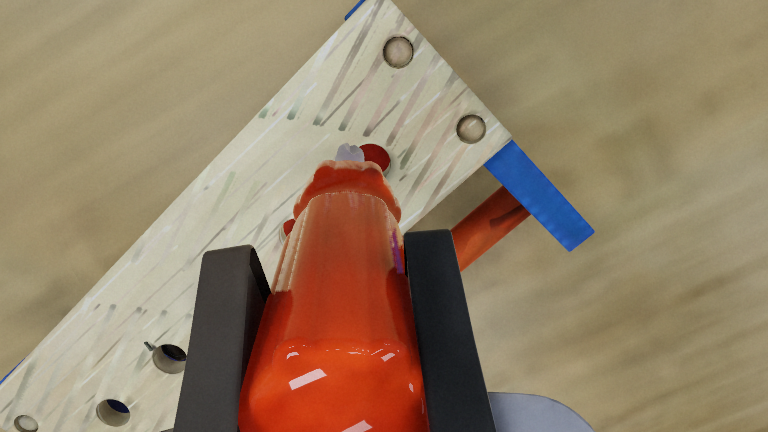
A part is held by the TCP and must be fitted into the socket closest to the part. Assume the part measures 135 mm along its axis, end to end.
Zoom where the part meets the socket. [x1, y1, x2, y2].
[300, 70, 440, 210]
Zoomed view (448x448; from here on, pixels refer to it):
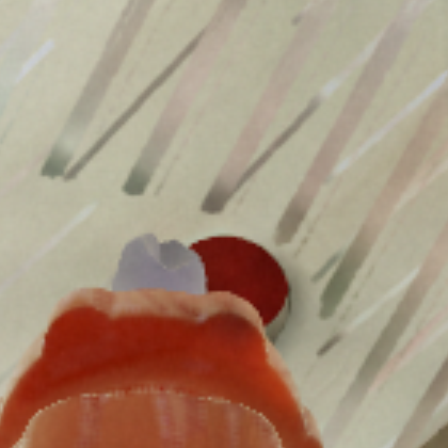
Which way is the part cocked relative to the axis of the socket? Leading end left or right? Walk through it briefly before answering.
Leading end at (156, 254)
50 mm back along its center line: (154, 408)
If it were straight, that would be at (113, 398)
The difference has a component of 41.2 px right
At about 12.43 px/mm, that's 41.2 / 12.43 = 3.3 mm
Its rear end leans asin(3.3 / 50) = 4° that way, so its leading end points left
=> left
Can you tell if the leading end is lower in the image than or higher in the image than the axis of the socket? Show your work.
Leading end at (156, 254), socket at (225, 298)
Gap along the axis ≈ 12.1 mm
Pushed straight in, it lands at (164, 230)
Its miss has a component of 68.6 px up in the image
Scale that way ≈ 8.58 px/mm
Offset = 68.6 / 8.58 = 8.0 mm
=> higher
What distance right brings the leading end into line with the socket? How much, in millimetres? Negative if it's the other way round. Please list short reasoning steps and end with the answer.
Leading end at (156, 254), socket at (225, 298)
Gap along the axis ≈ 12.1 mm
Pushed straight in, it lands at (164, 230)
Its miss has a component of 59.8 px left
Scale that way ≈ 8.76 px/mm
Offset = 59.8 / 8.76 = 6.8 mm
=> 6.8
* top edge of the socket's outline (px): (224, 235)
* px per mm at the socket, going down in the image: 8.5
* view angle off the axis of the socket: 15°
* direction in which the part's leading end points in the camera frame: [-0.06, -0.36, 0.93]
